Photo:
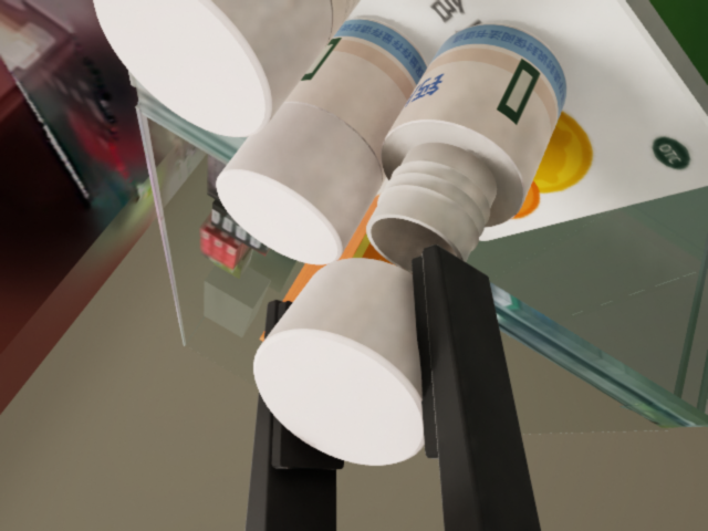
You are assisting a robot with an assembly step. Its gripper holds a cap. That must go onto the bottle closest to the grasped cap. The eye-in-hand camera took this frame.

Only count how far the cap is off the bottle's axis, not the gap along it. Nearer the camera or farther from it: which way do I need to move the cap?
Nearer the camera.
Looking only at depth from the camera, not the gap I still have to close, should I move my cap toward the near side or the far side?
Toward the near side.
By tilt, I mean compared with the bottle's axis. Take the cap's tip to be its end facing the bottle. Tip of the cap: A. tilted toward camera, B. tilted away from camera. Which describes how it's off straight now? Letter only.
B
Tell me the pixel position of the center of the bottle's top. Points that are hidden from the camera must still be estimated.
(413, 249)
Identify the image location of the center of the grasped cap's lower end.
(377, 324)
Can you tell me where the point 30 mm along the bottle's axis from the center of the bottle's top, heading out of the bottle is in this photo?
(360, 354)
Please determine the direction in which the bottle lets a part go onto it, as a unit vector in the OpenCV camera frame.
[0.44, -0.80, 0.41]
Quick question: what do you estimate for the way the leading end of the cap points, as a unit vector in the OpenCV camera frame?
[0.37, -0.55, 0.75]
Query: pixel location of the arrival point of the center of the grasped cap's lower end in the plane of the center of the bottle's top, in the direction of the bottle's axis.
(406, 265)
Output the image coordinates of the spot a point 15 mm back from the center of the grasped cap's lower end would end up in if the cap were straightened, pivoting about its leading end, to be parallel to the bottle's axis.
(350, 378)
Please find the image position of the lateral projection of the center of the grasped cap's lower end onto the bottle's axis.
(382, 311)
